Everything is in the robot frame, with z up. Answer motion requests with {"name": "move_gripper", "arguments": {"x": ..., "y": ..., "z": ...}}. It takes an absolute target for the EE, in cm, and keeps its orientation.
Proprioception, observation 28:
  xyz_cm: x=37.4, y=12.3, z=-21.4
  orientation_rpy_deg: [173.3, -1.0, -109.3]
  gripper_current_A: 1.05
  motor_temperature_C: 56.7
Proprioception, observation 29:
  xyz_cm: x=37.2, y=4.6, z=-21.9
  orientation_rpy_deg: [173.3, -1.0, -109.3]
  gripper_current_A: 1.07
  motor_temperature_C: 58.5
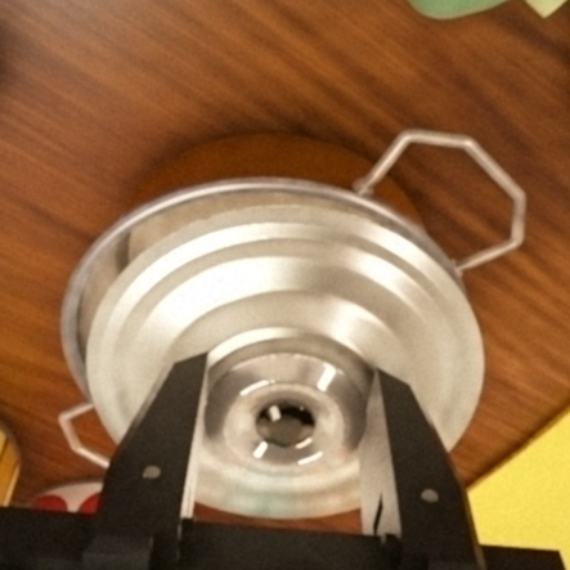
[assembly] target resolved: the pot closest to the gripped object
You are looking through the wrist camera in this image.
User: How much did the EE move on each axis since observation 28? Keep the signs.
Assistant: x=-0.2, y=-7.7, z=-0.5
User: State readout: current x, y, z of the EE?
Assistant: x=37.2, y=4.6, z=-21.9
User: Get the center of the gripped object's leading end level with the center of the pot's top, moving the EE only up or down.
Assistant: {"name": "move_gripper", "arguments": {"x": 37.2, "y": 4.6, "z": -22.7}}
